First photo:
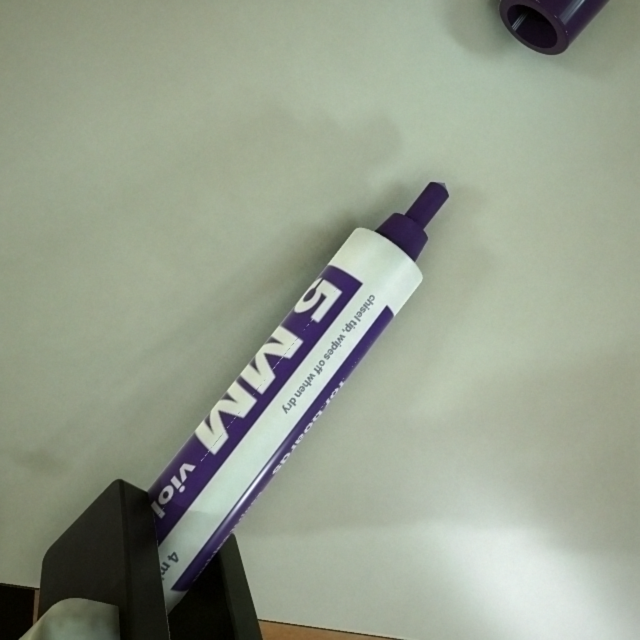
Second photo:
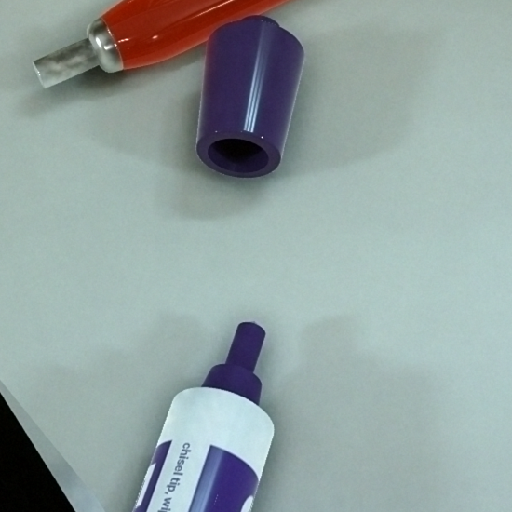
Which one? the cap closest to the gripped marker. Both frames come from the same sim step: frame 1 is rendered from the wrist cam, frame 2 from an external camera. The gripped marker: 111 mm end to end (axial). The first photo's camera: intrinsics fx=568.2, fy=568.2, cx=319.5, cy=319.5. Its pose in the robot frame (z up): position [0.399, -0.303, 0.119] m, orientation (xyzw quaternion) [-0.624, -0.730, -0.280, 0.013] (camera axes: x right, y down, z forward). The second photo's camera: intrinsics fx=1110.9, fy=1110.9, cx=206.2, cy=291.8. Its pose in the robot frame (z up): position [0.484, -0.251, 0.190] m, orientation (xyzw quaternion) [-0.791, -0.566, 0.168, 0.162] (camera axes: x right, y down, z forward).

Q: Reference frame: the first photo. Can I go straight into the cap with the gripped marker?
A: No. Swing the gripped marker's tail end 12.5 degrees away from the camera, pivoting on its leading end. Move the gripped marker 5.1 mm left and 5.5 mm towards the camera. Then push it straight in.
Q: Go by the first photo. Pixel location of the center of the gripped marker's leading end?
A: [444, 182]
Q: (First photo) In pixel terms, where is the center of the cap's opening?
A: [531, 27]
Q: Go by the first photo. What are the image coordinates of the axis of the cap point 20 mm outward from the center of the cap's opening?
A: [465, 114]
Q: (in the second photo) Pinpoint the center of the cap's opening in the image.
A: [238, 156]
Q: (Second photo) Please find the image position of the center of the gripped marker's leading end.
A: [254, 321]
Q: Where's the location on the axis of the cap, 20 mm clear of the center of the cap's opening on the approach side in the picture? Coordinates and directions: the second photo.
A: [221, 252]
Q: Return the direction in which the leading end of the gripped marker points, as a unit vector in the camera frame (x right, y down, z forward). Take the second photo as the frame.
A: [0.29, -0.78, 0.56]
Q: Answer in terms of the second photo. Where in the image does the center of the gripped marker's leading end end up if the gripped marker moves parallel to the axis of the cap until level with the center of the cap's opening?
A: [278, 165]
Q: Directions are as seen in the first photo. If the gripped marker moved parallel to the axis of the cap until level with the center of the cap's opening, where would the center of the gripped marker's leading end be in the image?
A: [543, 54]
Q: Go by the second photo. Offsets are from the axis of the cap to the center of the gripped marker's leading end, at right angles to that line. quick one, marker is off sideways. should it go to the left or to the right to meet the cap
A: to the left
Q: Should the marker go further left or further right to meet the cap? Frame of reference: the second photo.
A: left
